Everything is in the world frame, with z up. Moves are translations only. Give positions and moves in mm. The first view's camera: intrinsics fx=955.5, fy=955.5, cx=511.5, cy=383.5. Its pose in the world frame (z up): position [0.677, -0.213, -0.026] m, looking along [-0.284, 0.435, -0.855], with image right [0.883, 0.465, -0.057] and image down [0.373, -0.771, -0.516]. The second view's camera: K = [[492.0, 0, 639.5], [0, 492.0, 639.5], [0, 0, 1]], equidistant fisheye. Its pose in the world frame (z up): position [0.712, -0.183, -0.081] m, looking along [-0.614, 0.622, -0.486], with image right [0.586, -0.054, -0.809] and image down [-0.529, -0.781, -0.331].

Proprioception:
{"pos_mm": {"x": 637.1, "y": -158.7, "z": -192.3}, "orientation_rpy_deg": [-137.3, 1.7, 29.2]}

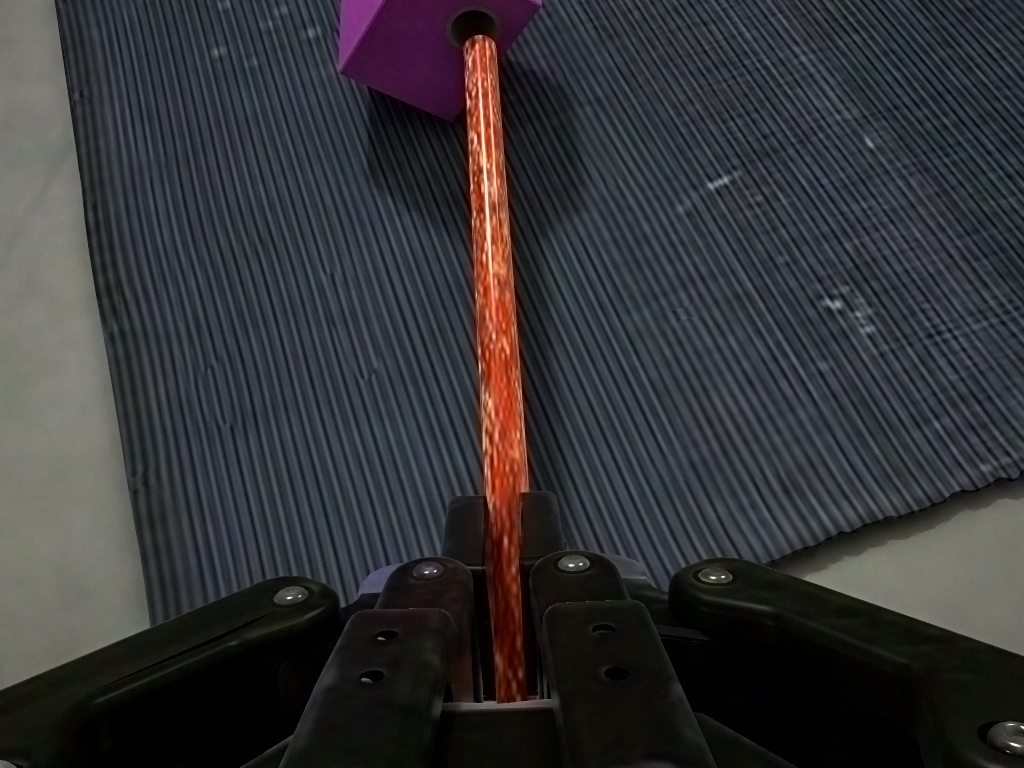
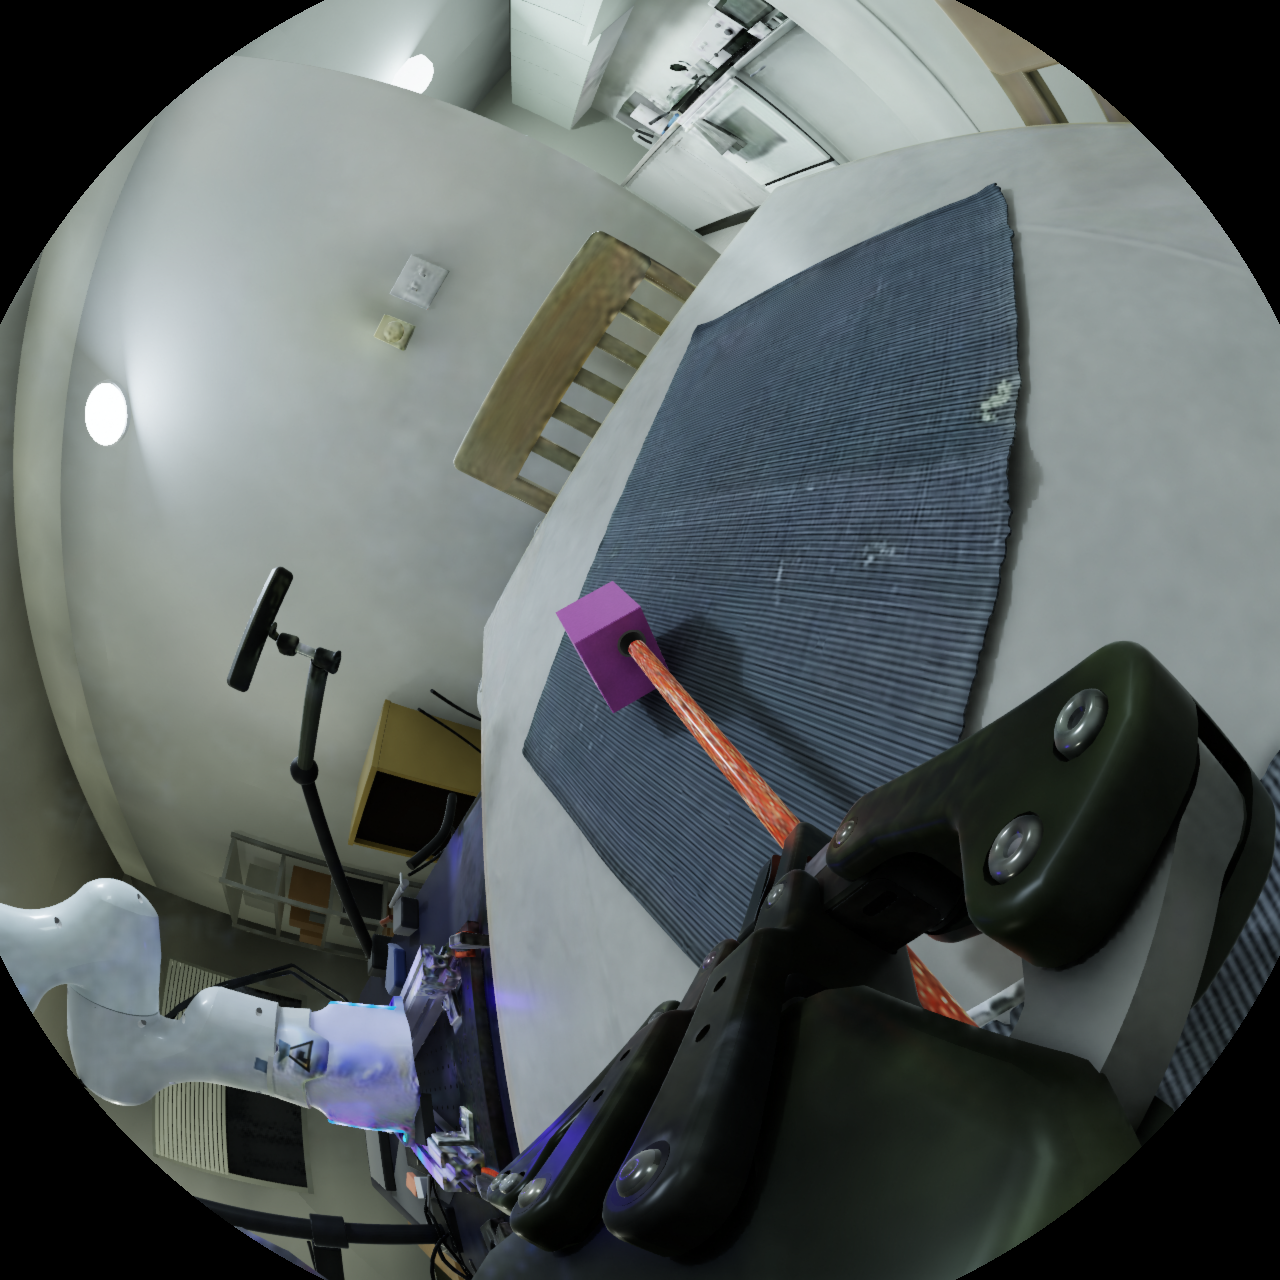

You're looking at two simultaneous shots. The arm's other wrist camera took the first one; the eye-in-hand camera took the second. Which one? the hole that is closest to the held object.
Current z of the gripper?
-192.3 mm
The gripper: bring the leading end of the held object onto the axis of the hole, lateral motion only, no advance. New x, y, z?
{"x": 636.0, "y": -159.4, "z": -194.4}
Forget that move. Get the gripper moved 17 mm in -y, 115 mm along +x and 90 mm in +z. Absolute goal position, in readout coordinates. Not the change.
{"x": 752.1, "y": -175.7, "z": -102.3}
